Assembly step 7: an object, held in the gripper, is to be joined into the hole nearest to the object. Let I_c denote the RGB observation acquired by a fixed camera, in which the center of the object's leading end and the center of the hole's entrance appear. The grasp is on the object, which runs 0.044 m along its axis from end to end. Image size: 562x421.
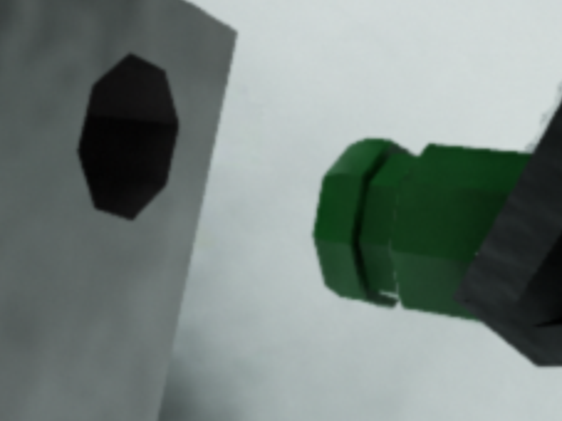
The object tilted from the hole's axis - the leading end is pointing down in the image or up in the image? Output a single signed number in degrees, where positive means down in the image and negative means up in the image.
0.7

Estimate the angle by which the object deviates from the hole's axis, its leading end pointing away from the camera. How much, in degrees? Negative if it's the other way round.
0.8

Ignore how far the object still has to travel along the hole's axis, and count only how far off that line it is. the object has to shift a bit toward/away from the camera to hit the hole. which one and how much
toward, 7.4 mm

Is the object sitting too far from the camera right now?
Yes

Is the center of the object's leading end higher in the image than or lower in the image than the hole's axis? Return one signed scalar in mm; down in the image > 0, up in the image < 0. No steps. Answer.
5.8

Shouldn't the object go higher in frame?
Yes

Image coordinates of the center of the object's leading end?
(348, 219)

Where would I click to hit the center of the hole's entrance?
(131, 137)

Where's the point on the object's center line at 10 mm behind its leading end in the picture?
(433, 231)

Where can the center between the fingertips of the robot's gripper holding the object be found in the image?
(548, 275)

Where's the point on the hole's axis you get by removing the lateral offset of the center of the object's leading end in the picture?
(322, 160)

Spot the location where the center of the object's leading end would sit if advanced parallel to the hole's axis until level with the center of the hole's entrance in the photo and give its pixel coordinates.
(160, 191)
